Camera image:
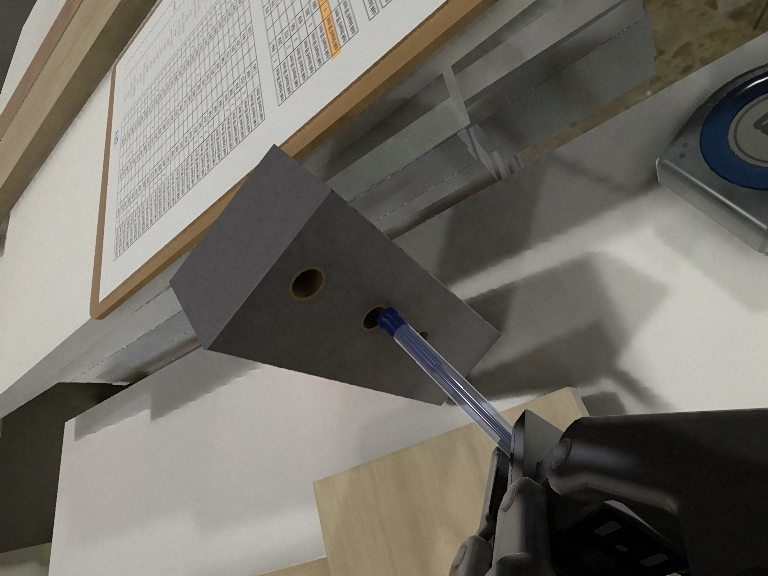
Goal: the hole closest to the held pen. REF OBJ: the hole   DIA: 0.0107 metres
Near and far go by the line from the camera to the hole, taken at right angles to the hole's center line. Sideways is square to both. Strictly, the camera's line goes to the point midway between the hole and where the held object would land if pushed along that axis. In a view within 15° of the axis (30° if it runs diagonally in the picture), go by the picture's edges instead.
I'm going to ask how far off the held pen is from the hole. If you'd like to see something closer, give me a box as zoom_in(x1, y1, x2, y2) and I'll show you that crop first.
zoom_in(350, 260, 470, 380)
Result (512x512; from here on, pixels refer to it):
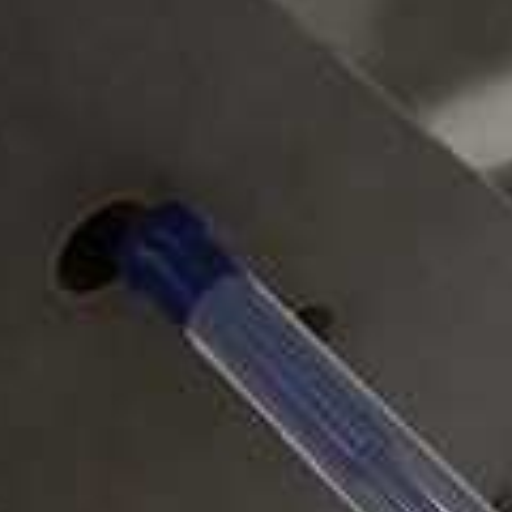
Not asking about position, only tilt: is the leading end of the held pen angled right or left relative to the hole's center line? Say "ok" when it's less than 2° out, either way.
ok
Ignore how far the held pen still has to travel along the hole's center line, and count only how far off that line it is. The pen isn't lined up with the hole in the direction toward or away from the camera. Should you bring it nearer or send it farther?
Nearer
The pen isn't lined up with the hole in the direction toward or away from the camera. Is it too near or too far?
Too far
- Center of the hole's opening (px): [105, 247]
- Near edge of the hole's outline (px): [80, 222]
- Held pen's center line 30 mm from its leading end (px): [370, 457]
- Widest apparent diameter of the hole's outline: 118 px
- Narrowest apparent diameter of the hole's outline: 66 px
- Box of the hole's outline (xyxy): [57, 198, 151, 294]
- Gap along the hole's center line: 1 mm
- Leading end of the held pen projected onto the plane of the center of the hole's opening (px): [147, 233]
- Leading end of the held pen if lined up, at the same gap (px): [112, 254]
